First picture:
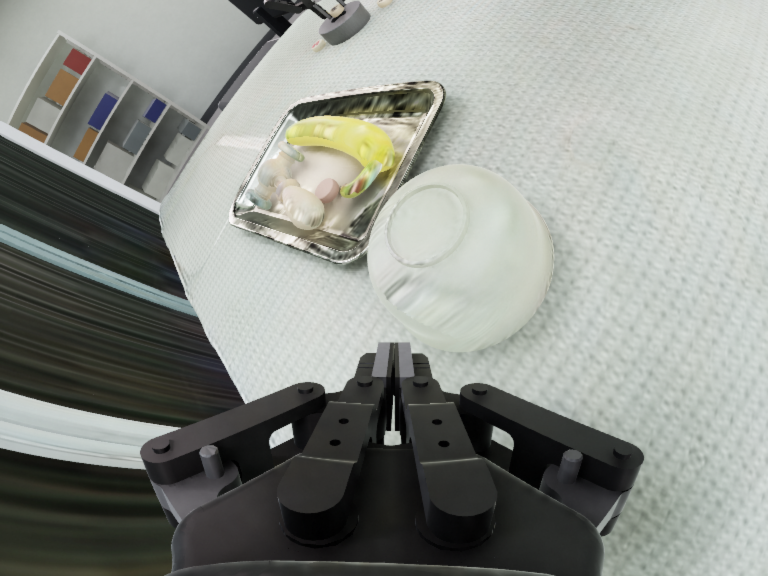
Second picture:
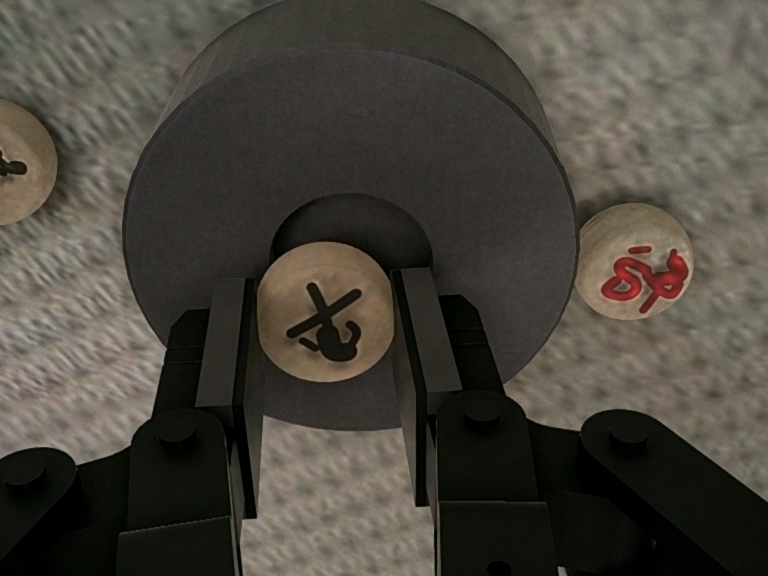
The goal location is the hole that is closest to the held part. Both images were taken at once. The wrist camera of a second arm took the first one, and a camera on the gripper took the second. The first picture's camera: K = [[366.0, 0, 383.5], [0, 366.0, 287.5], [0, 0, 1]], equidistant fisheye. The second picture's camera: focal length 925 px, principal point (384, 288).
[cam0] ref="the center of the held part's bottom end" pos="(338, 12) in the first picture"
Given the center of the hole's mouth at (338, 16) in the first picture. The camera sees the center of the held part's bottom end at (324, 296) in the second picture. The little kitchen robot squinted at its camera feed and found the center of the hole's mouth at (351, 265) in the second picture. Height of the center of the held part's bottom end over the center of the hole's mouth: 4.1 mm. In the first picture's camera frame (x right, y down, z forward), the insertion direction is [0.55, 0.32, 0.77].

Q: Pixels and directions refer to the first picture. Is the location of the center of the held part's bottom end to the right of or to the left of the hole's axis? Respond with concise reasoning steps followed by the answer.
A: Leading end at (338, 12), hole at (338, 16)
Gap along the axis ≈ 4.1 mm
Pushed straight in, it lands at (340, 14)
Its miss has a component of 3.0 px right
Scale that way ≈ 0.62 px/mm
Offset = 3.0 / 0.62 = 4.8 mm
Answer: Right

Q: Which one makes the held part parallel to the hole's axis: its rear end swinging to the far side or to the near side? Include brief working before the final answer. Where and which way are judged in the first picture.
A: If it were straight, the held part would be seen about 74° from end-on
It's seen about 71° from end-on
Its rear end leans 74 - 71 = 3° to the near side, so its leading end points to the far side
Answer: Far side

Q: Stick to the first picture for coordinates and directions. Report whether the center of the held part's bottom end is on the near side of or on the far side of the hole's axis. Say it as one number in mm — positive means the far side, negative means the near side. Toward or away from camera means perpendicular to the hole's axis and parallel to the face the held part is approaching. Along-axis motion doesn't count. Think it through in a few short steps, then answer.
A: The first picture: leading end at (338, 12), hole at (338, 16)
The second picture: leading end at (324, 296), hole at (351, 265)
Let g be the gap along the axis, d the offset away from the first picture's camera, and s the offset to the right in the first picture
s ≈ 4.8 mm
In the first picture it looks 5.1 mm out along the axis: 0.96 g + 0.29 d = 5.1
In the second picture it looks 5.9 mm out along the axis: 0.54 g + 0.84 d + 0.08 s = 5.9
Solving: g = 4.1 mm, d = 3.9 mm
Answer: 3.9
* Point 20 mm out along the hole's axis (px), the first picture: (330, 8)
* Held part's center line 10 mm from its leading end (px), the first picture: (334, 8)
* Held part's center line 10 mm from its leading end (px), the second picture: (326, 327)
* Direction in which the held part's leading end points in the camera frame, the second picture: [-0.08, -0.52, 0.85]
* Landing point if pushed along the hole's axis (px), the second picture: (325, 283)

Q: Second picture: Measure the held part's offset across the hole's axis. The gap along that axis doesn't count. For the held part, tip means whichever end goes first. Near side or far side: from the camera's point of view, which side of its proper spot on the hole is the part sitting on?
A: Far side
